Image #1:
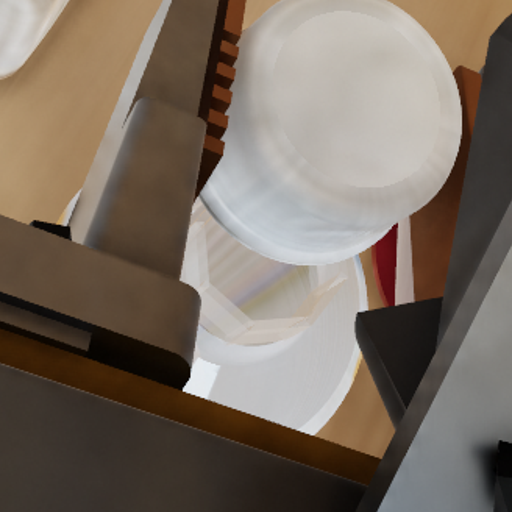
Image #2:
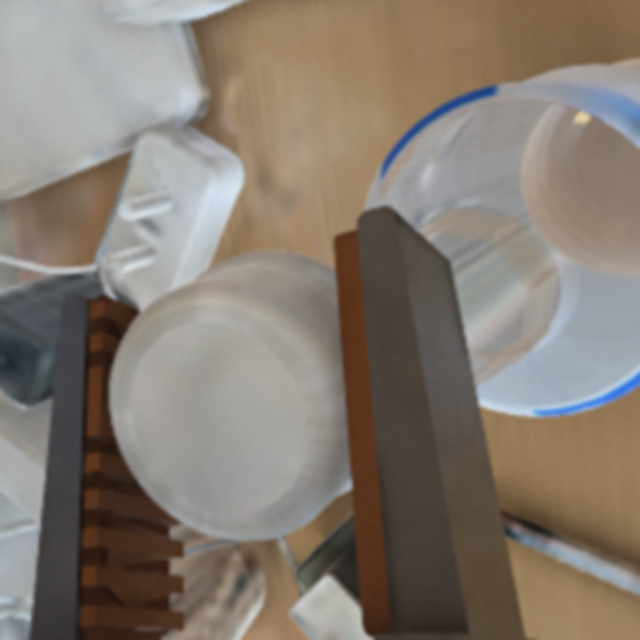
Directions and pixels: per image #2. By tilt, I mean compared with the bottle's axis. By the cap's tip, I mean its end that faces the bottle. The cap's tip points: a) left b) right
a

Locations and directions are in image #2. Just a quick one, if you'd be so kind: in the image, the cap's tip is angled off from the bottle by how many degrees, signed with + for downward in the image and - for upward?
+3°

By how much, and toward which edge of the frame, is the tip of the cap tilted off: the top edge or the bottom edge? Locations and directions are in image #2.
3° toward the bottom edge

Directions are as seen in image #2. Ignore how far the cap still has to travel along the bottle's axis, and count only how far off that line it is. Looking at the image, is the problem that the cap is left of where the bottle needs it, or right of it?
It's left of it.

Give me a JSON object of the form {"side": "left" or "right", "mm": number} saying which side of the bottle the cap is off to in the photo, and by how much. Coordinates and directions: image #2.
{"side": "left", "mm": 8.9}
